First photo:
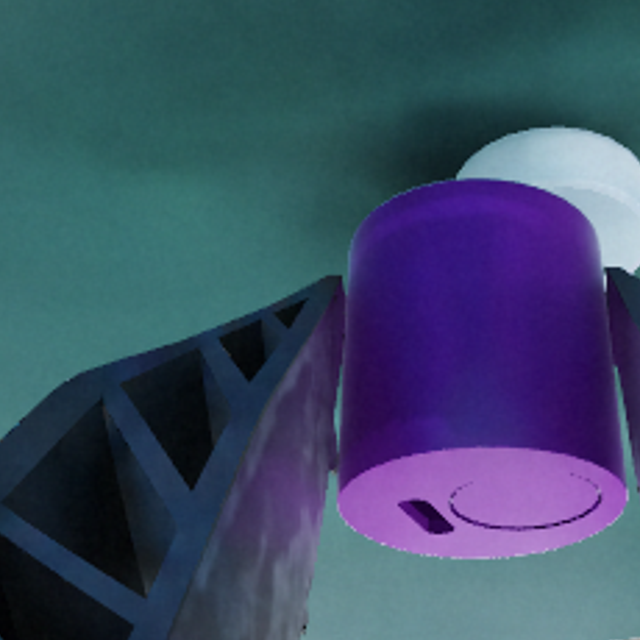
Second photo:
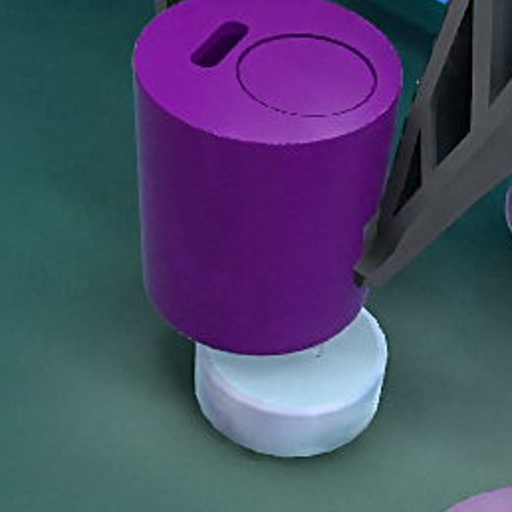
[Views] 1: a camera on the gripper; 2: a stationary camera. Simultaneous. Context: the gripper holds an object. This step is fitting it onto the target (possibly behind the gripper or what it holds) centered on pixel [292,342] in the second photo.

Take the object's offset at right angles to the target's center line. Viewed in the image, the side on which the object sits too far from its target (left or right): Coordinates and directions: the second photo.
Left
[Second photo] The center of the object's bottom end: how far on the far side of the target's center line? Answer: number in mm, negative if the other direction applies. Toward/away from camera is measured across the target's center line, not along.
+7.8
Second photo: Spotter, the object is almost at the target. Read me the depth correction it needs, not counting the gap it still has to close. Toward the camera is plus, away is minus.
+7.8 mm
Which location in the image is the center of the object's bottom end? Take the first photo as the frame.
[475, 256]
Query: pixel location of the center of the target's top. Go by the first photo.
[554, 246]
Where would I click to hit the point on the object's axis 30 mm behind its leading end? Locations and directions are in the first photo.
[482, 509]
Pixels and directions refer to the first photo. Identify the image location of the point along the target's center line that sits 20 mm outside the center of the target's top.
[566, 398]
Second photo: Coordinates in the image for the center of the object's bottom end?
[257, 274]
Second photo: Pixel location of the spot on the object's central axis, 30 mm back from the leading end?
[269, 60]
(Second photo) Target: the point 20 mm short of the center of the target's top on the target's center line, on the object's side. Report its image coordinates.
[308, 211]
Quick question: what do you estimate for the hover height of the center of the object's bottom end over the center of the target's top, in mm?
3.1 mm
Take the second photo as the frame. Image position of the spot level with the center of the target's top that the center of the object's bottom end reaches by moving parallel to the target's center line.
[255, 292]
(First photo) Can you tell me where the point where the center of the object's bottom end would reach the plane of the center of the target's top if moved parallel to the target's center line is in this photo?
[474, 233]
